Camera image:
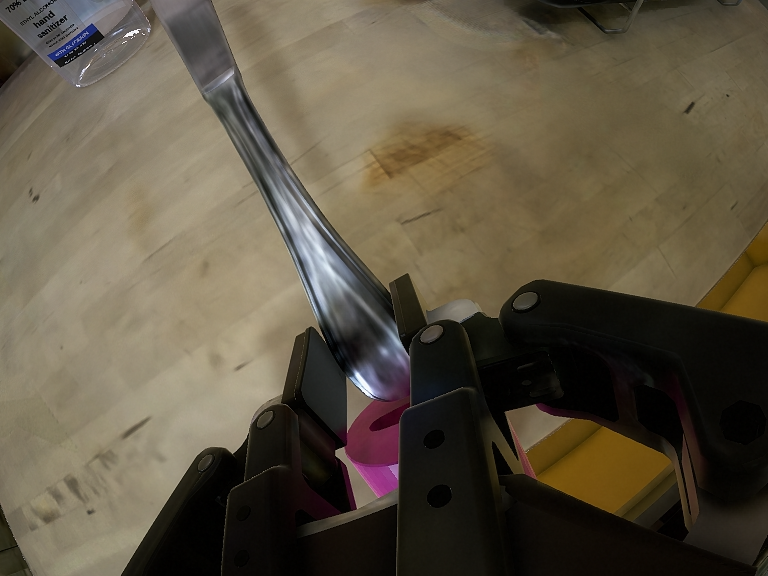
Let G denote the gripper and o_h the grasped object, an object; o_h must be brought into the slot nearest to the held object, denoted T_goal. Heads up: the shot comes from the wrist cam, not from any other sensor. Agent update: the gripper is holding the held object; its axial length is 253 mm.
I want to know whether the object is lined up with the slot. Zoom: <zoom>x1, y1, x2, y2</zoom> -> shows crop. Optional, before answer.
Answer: <zoom>250, 100, 600, 450</zoom>
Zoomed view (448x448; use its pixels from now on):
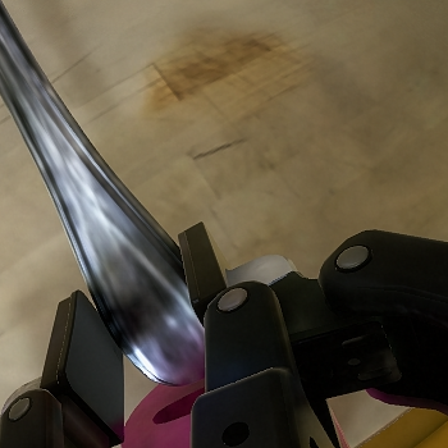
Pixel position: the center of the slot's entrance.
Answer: [208, 395]
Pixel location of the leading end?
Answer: [201, 379]
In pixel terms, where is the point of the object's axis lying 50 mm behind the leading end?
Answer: [99, 214]
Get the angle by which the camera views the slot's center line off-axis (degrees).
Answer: 64°
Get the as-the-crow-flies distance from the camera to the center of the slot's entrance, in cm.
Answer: 12.6 cm
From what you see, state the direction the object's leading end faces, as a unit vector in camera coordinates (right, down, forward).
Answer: [0.50, 0.85, 0.15]
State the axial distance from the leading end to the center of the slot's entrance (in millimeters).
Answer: 2.2 mm
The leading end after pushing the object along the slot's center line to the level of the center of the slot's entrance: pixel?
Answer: [205, 385]
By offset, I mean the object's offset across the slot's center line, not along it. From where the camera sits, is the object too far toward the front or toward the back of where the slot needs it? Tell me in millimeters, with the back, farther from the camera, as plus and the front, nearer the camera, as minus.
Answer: +6.1 mm
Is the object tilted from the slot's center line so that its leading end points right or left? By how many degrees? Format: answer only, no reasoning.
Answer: right, 1°
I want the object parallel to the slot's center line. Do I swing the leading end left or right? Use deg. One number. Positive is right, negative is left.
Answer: -1
